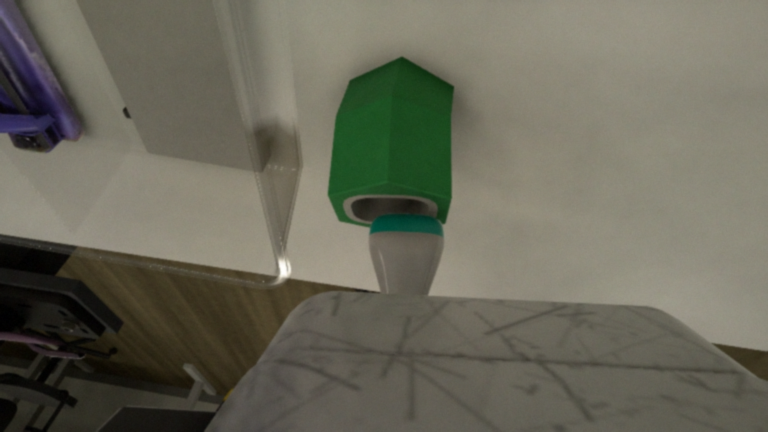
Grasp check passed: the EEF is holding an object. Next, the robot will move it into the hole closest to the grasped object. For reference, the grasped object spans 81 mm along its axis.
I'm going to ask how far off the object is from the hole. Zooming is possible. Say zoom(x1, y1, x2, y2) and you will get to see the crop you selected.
zoom(280, 120, 490, 330)
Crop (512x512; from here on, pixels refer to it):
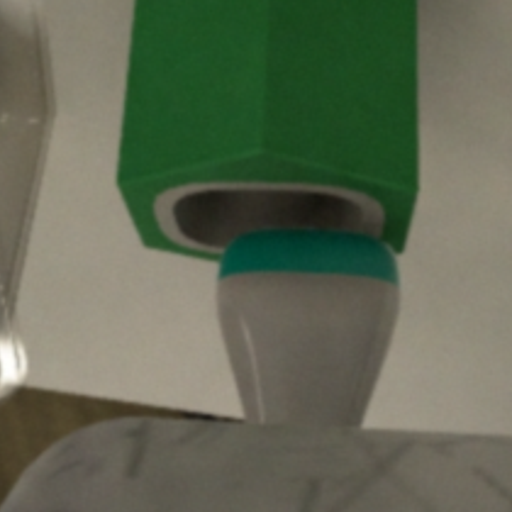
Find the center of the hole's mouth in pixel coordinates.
(269, 222)
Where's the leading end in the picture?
(310, 243)
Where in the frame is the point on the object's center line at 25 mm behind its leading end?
(303, 406)
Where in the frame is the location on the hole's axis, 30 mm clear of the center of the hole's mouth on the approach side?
(260, 420)
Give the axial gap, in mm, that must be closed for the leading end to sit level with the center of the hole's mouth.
2.5 mm
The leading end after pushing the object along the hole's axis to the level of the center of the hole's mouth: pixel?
(310, 228)
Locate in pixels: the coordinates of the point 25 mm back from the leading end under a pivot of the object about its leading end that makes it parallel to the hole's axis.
(305, 407)
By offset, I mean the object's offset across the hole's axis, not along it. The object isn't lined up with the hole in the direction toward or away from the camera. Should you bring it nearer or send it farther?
Nearer
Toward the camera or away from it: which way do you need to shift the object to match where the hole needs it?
Toward
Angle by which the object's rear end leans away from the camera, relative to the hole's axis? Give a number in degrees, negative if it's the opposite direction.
-0.7
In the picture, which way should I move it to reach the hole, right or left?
left
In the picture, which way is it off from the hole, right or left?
right
